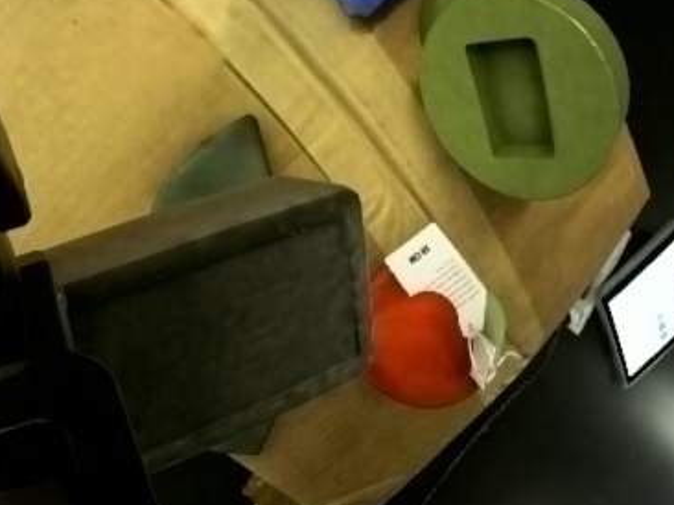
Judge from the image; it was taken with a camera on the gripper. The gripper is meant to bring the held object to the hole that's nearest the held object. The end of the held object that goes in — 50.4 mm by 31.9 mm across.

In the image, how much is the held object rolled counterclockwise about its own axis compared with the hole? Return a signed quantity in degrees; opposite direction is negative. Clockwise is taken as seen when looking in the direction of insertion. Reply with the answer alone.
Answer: -1

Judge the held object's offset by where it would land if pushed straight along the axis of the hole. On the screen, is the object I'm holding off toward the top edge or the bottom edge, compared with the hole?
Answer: bottom

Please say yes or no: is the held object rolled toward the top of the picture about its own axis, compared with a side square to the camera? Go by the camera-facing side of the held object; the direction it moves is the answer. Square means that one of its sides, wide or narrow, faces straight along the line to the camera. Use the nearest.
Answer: No

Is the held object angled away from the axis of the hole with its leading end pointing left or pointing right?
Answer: Right

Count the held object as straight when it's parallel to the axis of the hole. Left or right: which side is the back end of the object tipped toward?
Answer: Left

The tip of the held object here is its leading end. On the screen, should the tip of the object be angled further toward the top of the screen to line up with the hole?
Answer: Yes

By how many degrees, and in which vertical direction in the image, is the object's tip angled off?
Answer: 2° down

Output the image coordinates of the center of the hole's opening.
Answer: [512, 100]

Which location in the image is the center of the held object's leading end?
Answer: [336, 268]

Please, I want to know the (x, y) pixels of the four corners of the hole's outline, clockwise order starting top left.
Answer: [463, 44], [534, 36], [558, 159], [491, 157]

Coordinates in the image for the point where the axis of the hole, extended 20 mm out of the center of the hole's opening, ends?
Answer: [495, 117]

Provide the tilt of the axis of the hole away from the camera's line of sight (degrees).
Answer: 29

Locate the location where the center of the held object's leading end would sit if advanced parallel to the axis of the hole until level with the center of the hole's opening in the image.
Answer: [508, 104]

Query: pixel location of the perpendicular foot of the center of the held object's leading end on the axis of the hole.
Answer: [341, 265]

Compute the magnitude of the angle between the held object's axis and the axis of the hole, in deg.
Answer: 16
